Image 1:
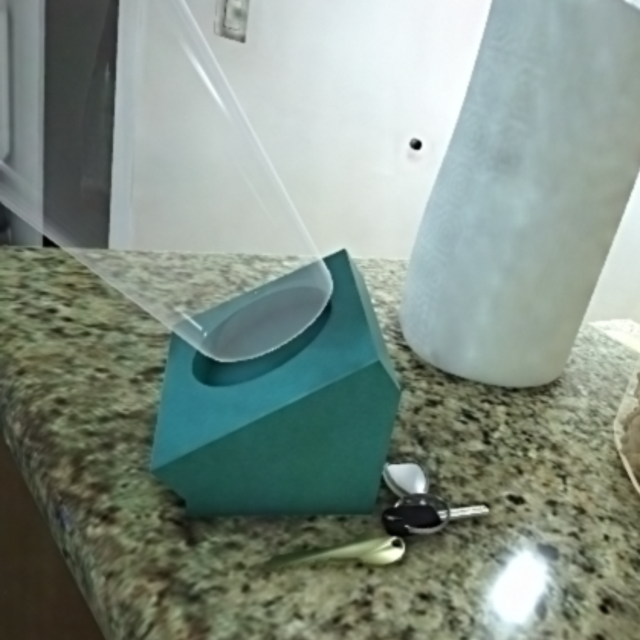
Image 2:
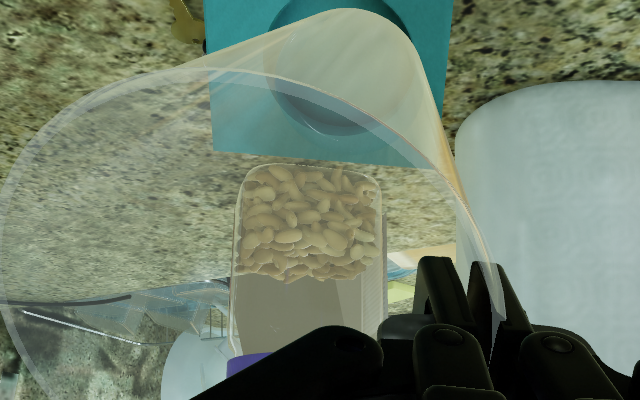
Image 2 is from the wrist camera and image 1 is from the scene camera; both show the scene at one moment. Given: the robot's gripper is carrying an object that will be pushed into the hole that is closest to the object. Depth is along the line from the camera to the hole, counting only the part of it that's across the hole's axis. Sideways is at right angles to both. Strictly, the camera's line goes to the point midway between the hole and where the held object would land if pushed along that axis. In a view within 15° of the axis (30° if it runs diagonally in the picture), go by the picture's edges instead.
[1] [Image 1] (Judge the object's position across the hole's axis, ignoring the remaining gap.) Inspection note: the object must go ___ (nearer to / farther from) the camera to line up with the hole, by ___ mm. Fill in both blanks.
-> Nearer to, 4.1 mm

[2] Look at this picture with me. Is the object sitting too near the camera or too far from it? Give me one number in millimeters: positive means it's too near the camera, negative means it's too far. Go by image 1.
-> -4.1 mm

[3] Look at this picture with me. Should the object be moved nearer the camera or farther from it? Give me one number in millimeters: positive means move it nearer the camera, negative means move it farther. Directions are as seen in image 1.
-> +4.1 mm

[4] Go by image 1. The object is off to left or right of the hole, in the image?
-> Right

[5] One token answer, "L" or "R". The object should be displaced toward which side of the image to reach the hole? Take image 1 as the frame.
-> L
